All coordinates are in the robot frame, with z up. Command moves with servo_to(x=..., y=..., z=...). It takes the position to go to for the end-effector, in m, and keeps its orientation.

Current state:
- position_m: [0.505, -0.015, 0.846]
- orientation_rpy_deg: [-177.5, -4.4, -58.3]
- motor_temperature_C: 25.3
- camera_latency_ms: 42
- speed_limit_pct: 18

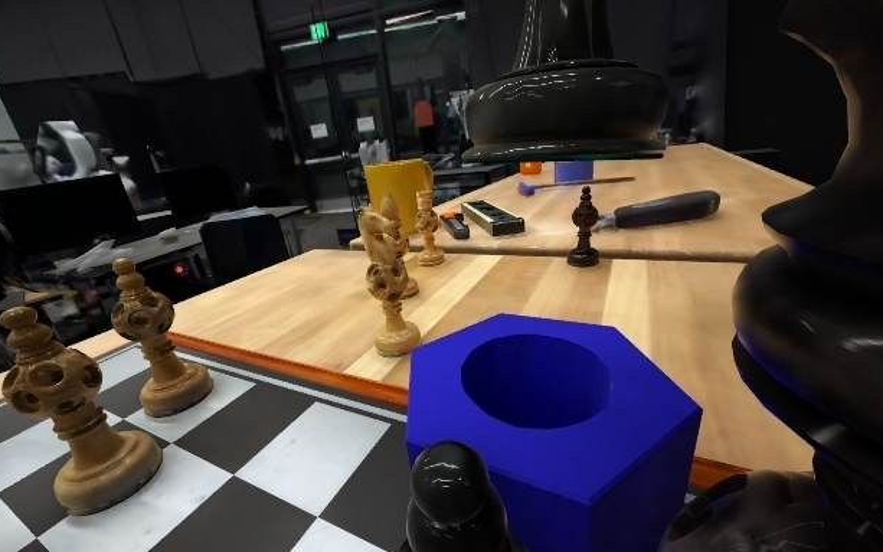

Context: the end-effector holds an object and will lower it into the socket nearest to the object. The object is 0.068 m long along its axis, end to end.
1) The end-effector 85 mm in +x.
servo_to(x=0.590, y=-0.015, z=0.846)
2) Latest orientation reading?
[-177.5, -4.4, -58.3]
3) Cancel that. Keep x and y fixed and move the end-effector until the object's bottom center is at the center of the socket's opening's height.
servo_to(x=0.505, y=-0.015, z=0.803)
